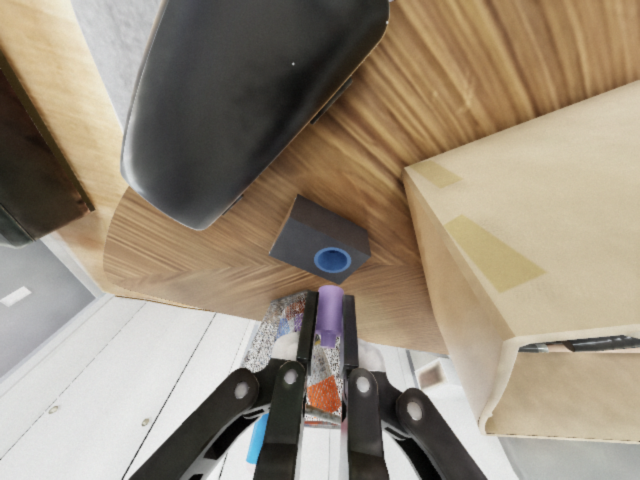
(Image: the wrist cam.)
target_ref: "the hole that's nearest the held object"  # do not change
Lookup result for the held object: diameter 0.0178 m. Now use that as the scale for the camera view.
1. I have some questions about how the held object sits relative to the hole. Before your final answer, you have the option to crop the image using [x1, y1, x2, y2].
[260, 210, 400, 350]
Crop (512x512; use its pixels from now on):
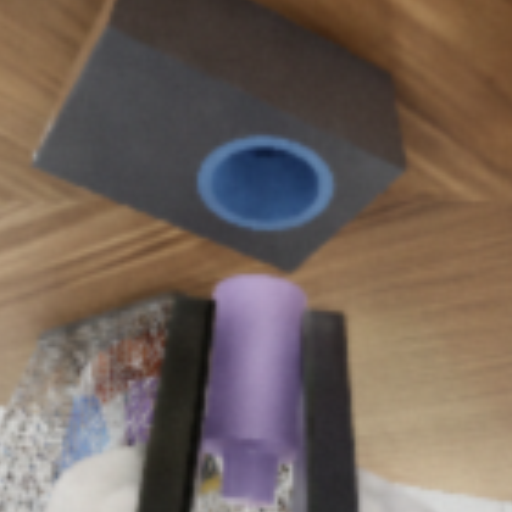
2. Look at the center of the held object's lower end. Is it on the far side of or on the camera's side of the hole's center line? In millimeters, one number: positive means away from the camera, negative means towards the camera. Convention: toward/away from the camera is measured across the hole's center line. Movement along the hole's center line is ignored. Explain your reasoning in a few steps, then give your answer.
Leading end at (260,293), hole at (264,186)
Gap along the axis ≈ 24.4 mm
Pushed straight in, it lands at (264,193)
Its miss has a component of 6.6 px away from the camera
Scale that way ≈ 3.31 px/mm
Offset = 6.6 / 3.31 = 2.0 mm
=> 2.0
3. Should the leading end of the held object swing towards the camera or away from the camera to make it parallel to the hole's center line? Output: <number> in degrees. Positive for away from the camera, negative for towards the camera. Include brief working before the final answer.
If it were straight, the held object would be seen about 56° from end-on
It's seen about 67° from end-on
Its rear end leans 67 - 56 = 11° away from the camera, so its leading end points towards the camera
=> 11
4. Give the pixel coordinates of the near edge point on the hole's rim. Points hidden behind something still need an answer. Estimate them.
(266,147)
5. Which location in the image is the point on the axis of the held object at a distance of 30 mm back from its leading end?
(248,480)
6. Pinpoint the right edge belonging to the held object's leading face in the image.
(307,297)
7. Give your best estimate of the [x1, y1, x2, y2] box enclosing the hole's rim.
[210, 147, 319, 221]
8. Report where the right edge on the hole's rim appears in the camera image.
(319,189)
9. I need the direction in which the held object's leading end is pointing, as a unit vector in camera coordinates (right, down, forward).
[0.10, -0.78, 0.62]
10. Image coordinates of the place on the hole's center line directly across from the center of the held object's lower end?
(260,287)
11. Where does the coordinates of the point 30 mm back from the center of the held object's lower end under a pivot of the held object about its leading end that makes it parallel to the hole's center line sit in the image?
(253,468)
